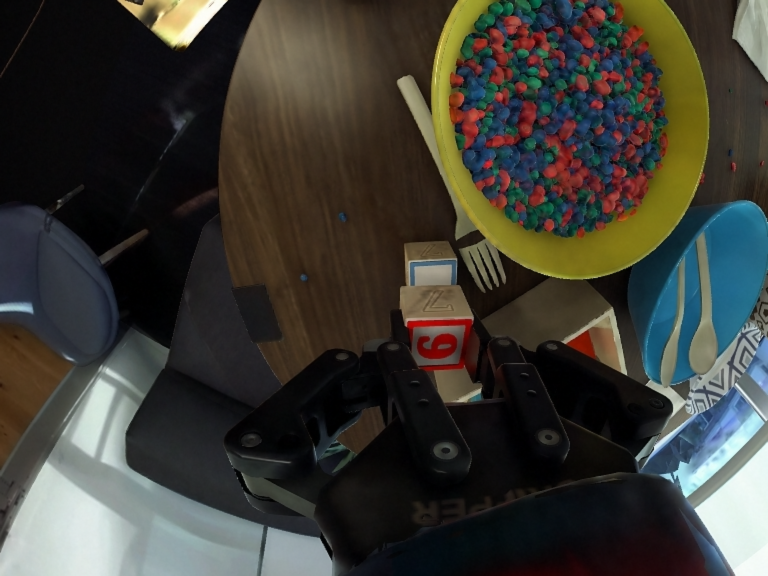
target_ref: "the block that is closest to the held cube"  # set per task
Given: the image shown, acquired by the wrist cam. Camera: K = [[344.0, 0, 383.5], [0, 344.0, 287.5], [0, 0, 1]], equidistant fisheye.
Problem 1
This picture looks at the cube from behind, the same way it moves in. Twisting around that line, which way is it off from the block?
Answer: Clockwise.
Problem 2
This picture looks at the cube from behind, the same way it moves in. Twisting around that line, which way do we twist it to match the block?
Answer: Counterclockwise.
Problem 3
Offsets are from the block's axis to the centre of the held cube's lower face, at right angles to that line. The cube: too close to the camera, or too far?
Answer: Too close
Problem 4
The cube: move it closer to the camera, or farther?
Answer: Farther
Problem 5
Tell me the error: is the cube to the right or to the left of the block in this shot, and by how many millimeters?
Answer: To the left, 7.2 millimeters
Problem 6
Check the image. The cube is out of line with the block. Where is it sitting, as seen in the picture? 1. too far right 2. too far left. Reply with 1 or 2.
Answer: 2
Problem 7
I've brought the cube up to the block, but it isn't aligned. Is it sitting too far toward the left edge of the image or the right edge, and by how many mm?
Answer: The left edge, 7.2 mm
